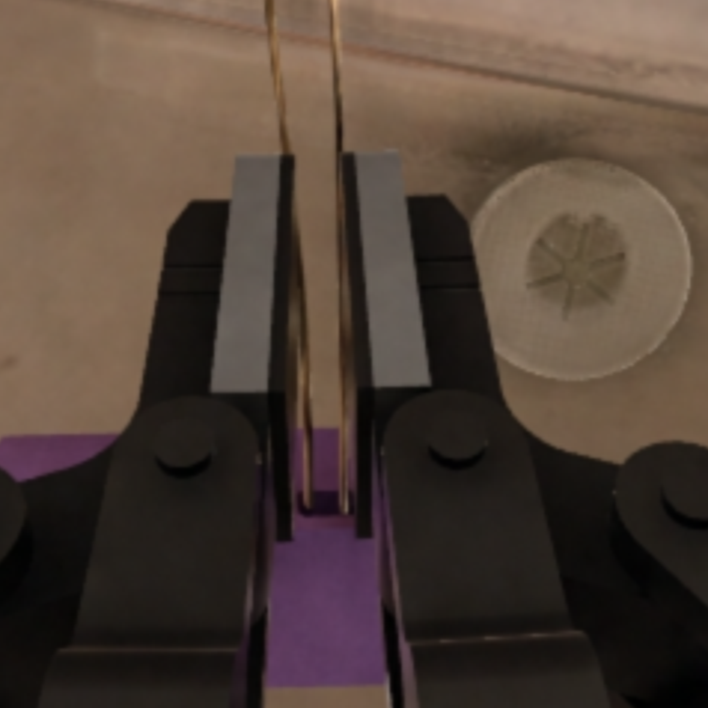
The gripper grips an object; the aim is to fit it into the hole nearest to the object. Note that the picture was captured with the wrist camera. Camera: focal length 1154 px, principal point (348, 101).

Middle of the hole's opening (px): (327, 503)
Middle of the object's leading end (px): (326, 506)
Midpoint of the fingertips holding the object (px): (319, 252)
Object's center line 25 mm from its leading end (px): (316, 313)
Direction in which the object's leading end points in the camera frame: [0.05, 0.99, 0.13]
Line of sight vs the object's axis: 63°
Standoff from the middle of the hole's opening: 1 mm
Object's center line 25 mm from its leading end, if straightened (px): (319, 314)
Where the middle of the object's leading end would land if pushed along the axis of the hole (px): (326, 513)
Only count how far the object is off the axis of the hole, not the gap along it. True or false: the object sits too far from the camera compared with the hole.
False
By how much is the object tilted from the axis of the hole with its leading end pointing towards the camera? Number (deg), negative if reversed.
1
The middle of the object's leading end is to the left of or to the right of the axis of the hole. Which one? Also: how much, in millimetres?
0 mm
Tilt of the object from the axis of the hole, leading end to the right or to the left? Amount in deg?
Right, 1°
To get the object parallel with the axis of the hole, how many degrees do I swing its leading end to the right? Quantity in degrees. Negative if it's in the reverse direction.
-1
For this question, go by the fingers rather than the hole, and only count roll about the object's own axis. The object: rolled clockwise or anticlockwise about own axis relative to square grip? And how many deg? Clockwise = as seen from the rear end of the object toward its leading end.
Unclear from this view: somewhere between 21° clockwise and 8° anticlockwise. A closer look or another angle would help.
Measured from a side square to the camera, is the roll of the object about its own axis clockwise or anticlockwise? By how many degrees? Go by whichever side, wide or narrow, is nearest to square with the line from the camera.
Can't tell exactly from this view: probably between 9° clockwise and 20° anticlockwise. I'd look again from closer, or from another side.
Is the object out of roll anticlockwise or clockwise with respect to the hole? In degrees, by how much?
Unclear from this view: probably between 15° clockwise and 13° anticlockwise. A closer look or another angle would help.
